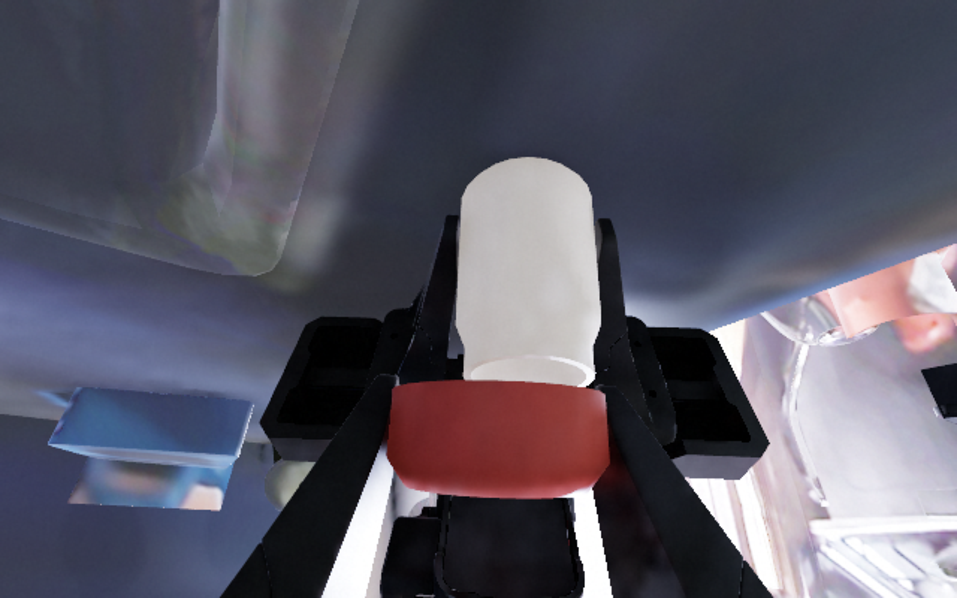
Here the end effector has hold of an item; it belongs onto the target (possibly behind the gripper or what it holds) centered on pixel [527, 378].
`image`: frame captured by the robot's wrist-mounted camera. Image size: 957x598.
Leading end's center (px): (497, 395)
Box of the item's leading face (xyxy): [391, 380, 605, 404]
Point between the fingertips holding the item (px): (486, 391)
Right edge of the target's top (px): (594, 379)
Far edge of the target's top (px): (526, 395)
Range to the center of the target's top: 11.2 cm
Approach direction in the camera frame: [0.04, -0.88, 0.47]
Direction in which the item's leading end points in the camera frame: [0.03, -0.94, 0.33]
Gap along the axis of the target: 11 mm
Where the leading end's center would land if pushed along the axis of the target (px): (498, 344)

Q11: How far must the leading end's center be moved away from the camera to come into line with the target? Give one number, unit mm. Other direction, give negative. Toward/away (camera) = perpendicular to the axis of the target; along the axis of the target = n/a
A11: 23

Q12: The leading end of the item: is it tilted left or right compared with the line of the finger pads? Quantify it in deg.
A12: 1° left

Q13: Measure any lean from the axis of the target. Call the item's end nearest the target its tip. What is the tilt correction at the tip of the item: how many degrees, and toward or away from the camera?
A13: 9° away from the camera

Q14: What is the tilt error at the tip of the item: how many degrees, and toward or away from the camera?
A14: 9° toward the camera
